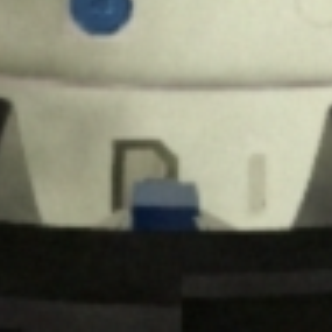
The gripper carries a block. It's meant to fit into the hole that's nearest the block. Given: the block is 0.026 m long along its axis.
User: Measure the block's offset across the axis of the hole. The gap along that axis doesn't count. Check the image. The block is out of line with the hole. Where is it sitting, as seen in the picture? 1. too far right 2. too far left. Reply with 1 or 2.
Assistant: 1

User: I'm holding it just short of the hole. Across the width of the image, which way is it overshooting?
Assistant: To the right.

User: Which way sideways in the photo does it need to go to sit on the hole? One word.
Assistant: left
